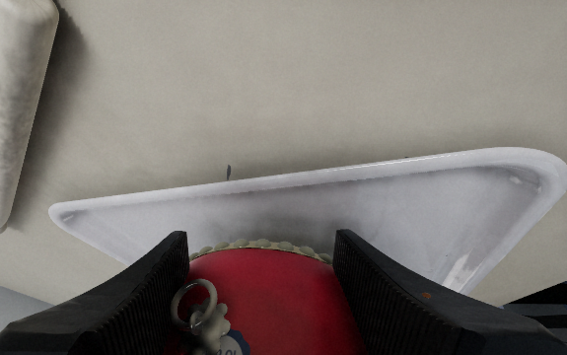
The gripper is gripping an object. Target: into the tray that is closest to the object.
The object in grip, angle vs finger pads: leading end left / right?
Right
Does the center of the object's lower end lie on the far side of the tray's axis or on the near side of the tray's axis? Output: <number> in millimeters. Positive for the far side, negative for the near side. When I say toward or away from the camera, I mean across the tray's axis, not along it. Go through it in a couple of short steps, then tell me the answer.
Leading end at [267, 283], tray at [270, 268]
Gap along the axis ≈ 10.6 mm
Pushed straight in, it lands at [268, 267]
Its miss has a component of 0.4 px to the near side
Scale that way ≈ 0.49 px/mm
Offset = 0.4 / 0.49 = 0.8 mm
Answer: -0.8
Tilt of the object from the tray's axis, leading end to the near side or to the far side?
Far side
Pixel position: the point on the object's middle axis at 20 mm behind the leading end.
[265, 313]
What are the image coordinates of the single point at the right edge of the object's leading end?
[344, 292]
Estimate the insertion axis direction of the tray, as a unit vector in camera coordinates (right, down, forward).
[0.12, -0.77, 0.63]
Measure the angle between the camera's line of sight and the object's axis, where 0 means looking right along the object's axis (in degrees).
64
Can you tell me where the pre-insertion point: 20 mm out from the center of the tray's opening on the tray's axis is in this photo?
[268, 297]
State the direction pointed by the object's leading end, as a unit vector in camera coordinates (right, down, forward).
[0.12, -0.66, 0.74]
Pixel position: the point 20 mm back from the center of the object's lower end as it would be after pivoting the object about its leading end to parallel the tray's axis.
[265, 315]
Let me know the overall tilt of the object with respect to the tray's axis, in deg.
9
